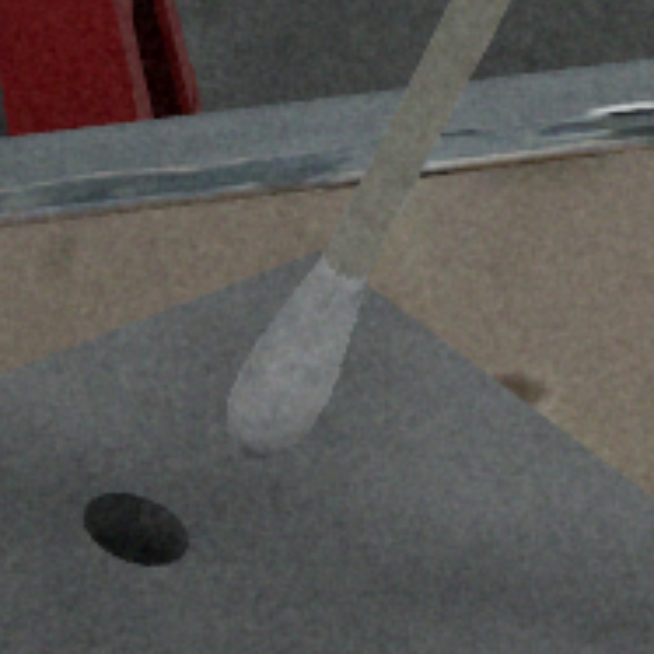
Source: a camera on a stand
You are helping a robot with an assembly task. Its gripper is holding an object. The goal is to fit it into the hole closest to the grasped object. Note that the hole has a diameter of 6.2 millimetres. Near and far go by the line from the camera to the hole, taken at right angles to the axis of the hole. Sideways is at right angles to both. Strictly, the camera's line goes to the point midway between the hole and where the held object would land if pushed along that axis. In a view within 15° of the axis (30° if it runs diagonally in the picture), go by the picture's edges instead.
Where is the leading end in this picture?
[249, 452]

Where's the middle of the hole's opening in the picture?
[135, 528]

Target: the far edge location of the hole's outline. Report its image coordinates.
[148, 498]

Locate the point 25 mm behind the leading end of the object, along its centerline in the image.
[433, 91]

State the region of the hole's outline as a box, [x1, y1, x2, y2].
[83, 492, 188, 566]

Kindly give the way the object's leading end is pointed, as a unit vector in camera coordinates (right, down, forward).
[-0.23, 0.64, 0.73]

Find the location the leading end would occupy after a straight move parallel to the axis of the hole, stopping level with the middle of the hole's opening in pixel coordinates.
[215, 533]

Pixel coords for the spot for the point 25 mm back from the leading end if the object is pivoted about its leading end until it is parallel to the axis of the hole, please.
[415, 62]

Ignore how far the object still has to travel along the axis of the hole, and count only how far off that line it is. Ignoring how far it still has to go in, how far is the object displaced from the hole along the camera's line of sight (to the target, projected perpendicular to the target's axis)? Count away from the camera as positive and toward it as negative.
+2.4 mm

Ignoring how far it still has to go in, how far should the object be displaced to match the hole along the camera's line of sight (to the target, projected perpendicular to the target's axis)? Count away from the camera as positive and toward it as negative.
-2.4 mm

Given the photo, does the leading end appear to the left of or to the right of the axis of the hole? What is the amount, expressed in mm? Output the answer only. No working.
right, 4.2 mm

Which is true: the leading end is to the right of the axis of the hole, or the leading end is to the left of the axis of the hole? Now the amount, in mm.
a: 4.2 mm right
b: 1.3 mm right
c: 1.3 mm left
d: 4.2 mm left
a

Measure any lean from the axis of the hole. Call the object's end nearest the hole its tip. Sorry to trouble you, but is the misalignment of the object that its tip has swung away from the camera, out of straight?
Yes

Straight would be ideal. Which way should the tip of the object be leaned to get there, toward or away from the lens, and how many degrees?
Toward the lens, 4.6°

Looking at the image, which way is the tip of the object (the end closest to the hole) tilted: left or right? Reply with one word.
left

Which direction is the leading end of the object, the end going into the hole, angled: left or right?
left

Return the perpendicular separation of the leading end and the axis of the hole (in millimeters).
4.9 mm
